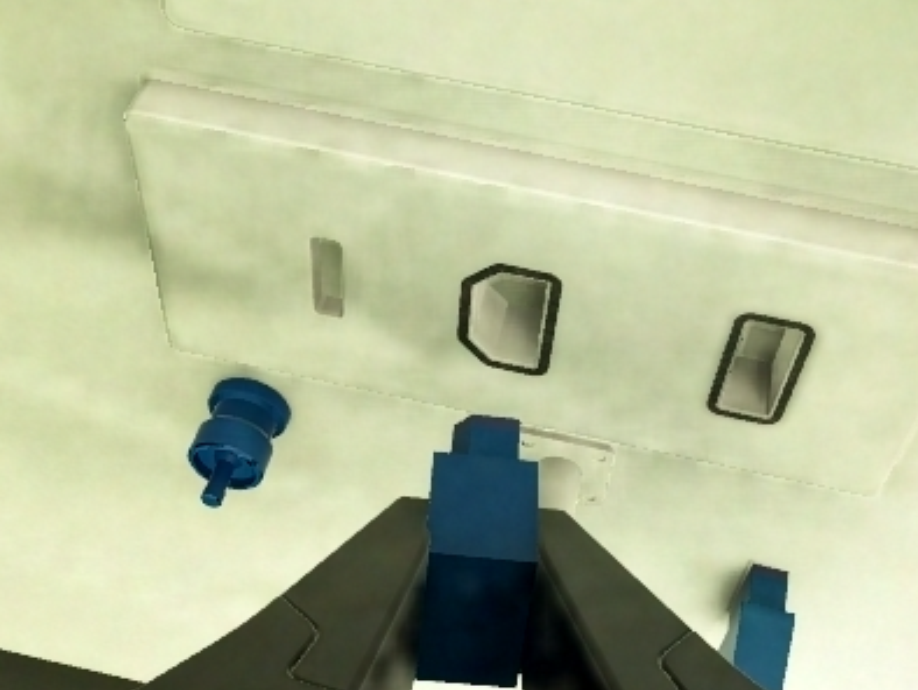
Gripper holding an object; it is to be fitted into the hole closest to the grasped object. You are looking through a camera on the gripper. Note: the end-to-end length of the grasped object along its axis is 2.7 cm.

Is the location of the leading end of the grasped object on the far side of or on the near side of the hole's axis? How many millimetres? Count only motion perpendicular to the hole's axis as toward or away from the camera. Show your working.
Leading end at (480, 466), hole at (507, 320)
Gap along the axis ≈ 30.6 mm
Pushed straight in, it lands at (526, 293)
Its miss has a component of 30.1 px to the near side
Scale that way ≈ 4.63 px/mm
Offset = 30.1 / 4.63 = 6.5 mm
Answer: 6.5 mm to the near side
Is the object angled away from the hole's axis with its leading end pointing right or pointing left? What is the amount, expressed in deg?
8° left
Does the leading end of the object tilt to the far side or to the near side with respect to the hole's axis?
Far side
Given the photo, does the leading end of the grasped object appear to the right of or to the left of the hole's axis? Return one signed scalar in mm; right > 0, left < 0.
+1.6
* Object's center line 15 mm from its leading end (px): (476, 550)
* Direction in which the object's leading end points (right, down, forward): [0.03, -0.61, 0.79]
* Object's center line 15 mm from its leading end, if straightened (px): (454, 566)
